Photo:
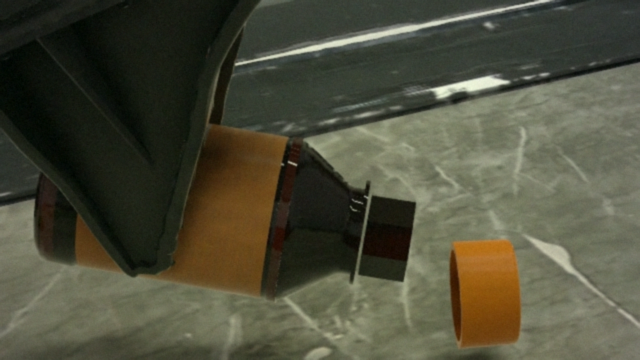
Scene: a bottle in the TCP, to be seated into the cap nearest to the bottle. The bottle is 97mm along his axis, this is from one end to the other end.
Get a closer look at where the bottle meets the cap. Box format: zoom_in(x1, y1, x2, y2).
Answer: zoom_in(110, 0, 470, 360)
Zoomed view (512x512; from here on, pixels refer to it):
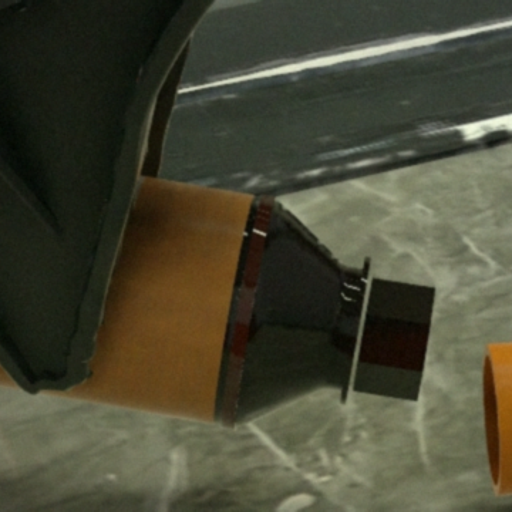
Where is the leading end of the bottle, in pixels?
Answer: [427, 342]
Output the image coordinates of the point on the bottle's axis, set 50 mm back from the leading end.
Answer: [163, 296]
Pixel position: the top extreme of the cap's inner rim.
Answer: [487, 354]
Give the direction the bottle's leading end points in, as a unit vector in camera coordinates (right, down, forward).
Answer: [0.98, 0.17, -0.02]
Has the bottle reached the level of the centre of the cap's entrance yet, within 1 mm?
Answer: No
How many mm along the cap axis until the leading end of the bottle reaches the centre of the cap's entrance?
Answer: 10.9 mm
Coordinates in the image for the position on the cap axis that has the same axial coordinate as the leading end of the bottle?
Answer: [433, 423]
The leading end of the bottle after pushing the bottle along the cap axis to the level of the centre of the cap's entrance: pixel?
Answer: [485, 338]
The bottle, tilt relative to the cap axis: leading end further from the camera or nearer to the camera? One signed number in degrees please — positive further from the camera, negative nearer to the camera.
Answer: -2
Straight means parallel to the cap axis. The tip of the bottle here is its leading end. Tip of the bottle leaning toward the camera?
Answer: Yes
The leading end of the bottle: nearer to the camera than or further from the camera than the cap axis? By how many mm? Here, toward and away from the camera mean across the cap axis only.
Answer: Can't tell exactly from this view: somewhere between 6.0 mm nearer and 5.0 mm further. A closer look or another angle would help.
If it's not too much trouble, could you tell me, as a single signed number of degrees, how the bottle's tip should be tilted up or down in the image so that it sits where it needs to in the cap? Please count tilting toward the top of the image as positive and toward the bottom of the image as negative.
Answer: +14°
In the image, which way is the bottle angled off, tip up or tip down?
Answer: Tip down
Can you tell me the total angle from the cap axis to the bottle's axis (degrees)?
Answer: 14°
